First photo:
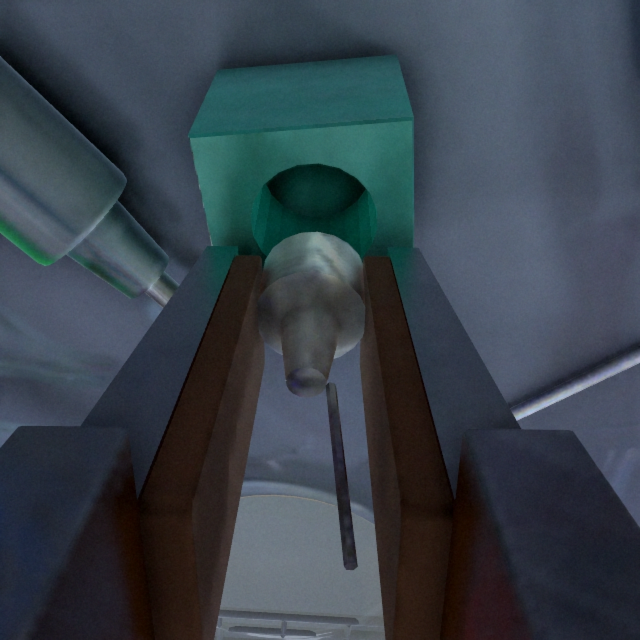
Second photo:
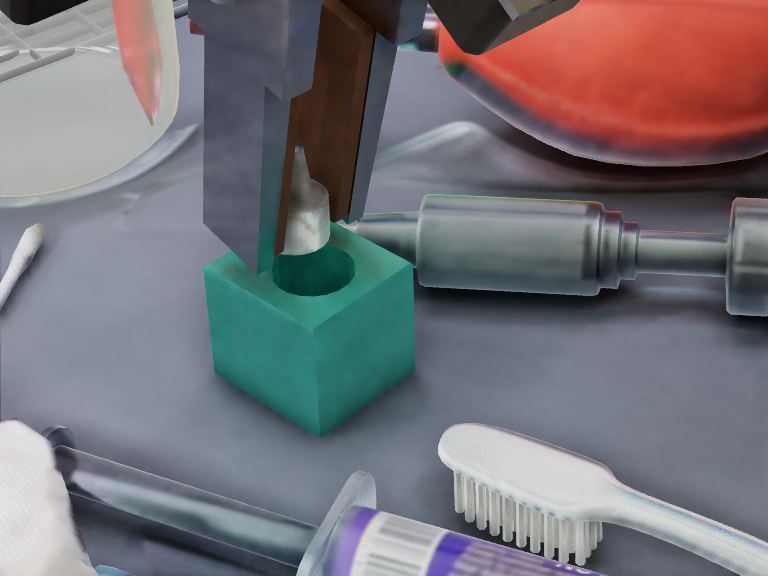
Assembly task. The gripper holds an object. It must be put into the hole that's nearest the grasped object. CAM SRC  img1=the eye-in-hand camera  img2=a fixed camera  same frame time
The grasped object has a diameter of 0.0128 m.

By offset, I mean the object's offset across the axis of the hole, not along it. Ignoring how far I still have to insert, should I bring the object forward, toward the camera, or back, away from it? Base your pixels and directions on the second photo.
I should bring it forward.
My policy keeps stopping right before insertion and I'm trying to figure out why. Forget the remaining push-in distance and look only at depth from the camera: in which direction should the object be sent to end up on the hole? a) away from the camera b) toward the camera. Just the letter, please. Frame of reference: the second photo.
b
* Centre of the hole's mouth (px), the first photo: (314, 223)
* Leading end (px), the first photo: (313, 277)
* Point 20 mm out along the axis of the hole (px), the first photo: (309, 315)
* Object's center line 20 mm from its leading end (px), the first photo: (306, 384)
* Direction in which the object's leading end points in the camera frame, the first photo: [0.03, -0.59, 0.80]
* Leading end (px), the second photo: (295, 235)
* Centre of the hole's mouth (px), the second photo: (312, 269)
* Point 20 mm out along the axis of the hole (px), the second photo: (307, 182)
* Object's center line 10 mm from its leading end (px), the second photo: (293, 191)
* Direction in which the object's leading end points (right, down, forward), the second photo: [0.01, 0.80, 0.61]
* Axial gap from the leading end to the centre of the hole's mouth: 6 mm
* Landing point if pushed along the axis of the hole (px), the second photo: (297, 259)
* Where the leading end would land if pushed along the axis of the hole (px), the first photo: (314, 253)
